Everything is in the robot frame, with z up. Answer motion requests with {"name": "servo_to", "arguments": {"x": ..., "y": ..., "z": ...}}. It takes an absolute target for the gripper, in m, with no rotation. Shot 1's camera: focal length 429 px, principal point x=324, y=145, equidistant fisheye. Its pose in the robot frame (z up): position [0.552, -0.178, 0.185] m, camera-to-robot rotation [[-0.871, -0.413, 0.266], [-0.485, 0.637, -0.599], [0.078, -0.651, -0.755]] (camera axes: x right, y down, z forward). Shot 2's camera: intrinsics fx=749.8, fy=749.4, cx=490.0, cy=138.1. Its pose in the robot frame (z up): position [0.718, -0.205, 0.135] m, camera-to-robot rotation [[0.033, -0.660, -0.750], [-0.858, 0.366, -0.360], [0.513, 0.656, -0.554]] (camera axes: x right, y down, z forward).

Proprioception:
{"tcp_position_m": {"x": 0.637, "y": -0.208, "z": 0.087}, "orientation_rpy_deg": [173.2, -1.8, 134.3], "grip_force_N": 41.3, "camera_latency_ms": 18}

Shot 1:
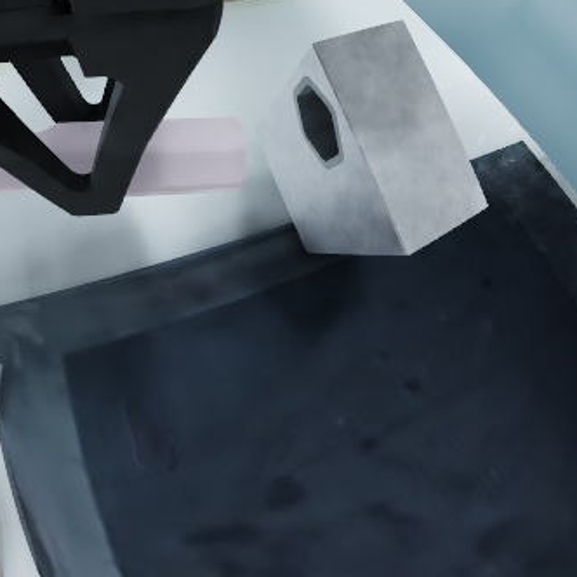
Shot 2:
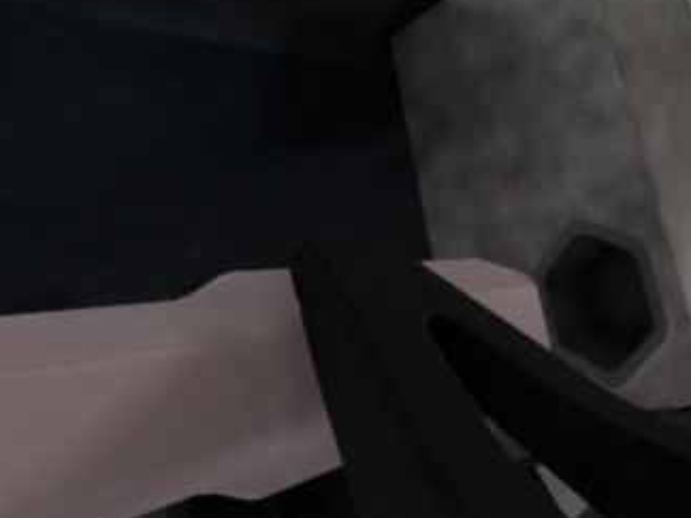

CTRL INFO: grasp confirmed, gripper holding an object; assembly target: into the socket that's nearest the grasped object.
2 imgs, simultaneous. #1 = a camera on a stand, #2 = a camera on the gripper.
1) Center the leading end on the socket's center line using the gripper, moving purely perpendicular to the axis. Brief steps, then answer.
Now at {"x": 0.637, "y": -0.208, "z": 0.087}
Move by {"x": 0.001, "y": 0.000, "z": 0.000}
x: 0.637 + 0.001 = 0.638
y: -0.208 + 0.000 = -0.208
z: 0.087 + 0.000 = 0.087
So: {"name": "servo_to", "arguments": {"x": 0.638, "y": -0.208, "z": 0.087}}
